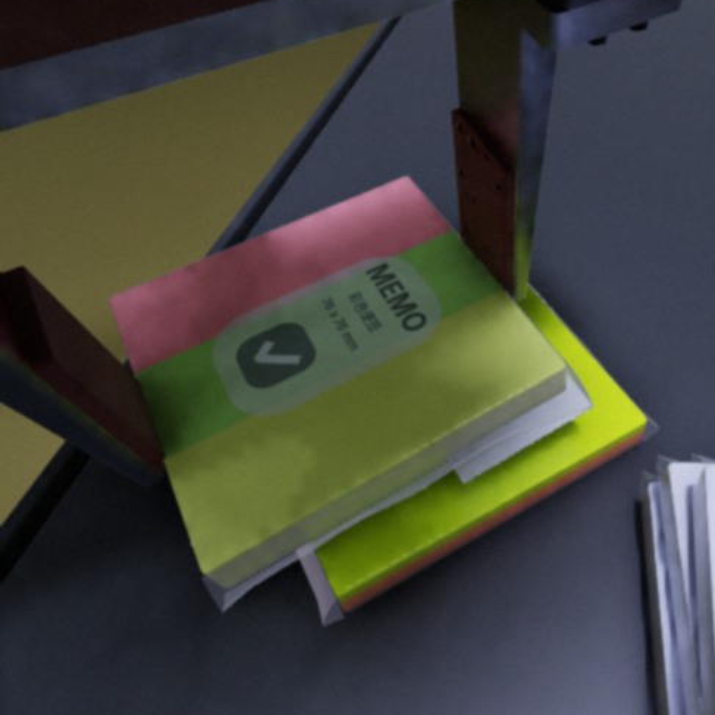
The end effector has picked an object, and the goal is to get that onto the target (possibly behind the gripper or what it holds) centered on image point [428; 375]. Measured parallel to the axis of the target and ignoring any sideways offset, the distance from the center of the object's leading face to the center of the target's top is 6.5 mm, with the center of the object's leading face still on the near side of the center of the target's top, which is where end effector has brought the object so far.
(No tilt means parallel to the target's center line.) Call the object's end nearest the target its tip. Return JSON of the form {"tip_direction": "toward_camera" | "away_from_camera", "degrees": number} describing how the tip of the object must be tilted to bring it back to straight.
{"tip_direction": "toward_camera", "degrees": 2.6}

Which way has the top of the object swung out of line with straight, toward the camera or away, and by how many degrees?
Toward the camera, 2.6°

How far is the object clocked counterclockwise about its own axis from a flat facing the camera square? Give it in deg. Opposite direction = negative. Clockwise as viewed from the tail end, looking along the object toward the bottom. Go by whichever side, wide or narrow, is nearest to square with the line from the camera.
3.8

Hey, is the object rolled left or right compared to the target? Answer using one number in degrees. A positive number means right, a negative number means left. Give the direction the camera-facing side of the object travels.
0.1
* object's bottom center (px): (344, 357)
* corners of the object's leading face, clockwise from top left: (123, 311), (411, 190), (593, 408), (235, 627)
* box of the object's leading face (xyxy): [123, 190, 593, 627]
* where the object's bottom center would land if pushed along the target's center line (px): (349, 374)
